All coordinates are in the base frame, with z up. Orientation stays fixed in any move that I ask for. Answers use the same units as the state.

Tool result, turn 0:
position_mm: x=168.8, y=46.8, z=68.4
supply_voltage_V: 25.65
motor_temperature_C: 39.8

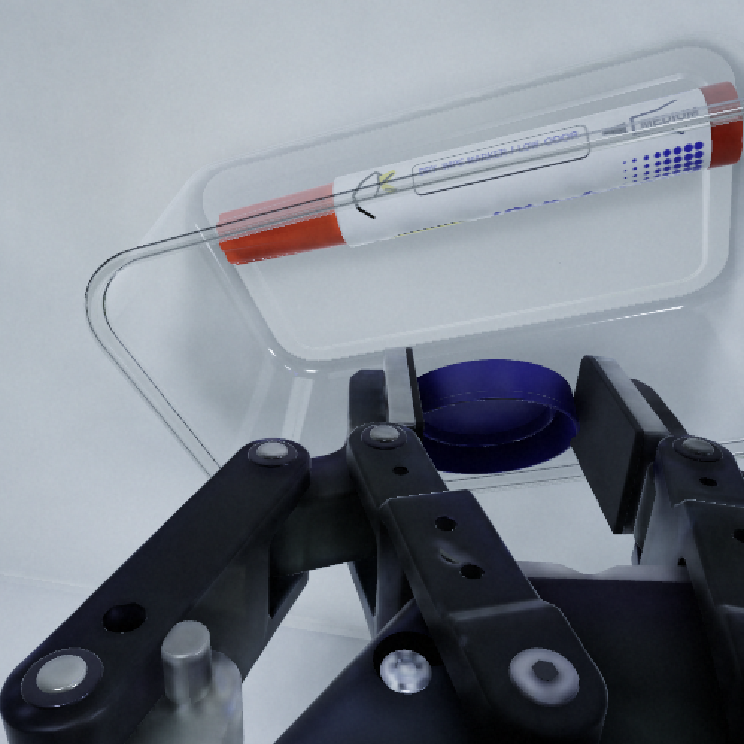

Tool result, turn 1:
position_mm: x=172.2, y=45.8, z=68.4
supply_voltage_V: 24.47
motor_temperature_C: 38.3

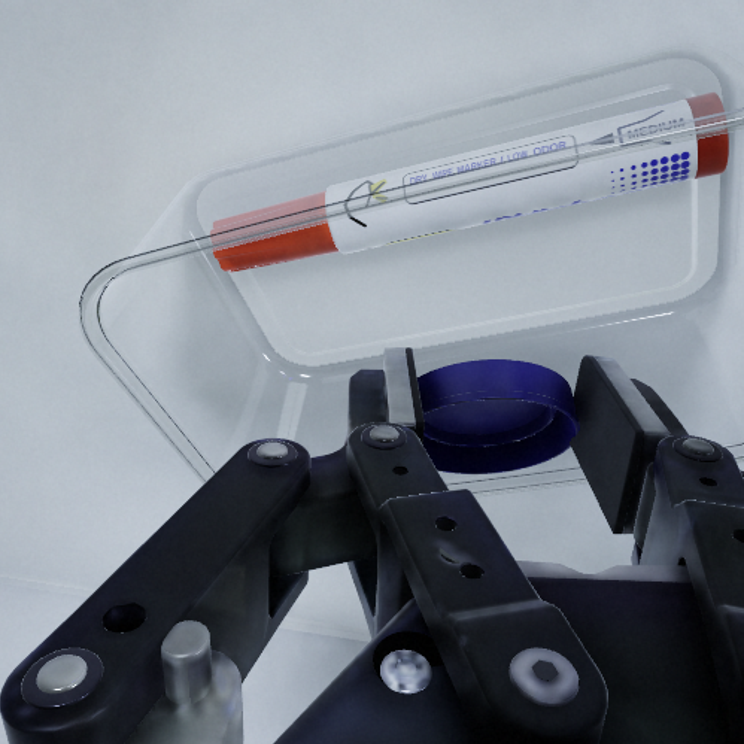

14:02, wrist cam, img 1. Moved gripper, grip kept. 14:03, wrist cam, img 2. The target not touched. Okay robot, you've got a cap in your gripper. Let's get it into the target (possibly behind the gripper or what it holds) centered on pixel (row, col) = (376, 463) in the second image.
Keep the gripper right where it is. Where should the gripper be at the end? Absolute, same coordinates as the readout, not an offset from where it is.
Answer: x=172.2, y=45.8, z=68.4
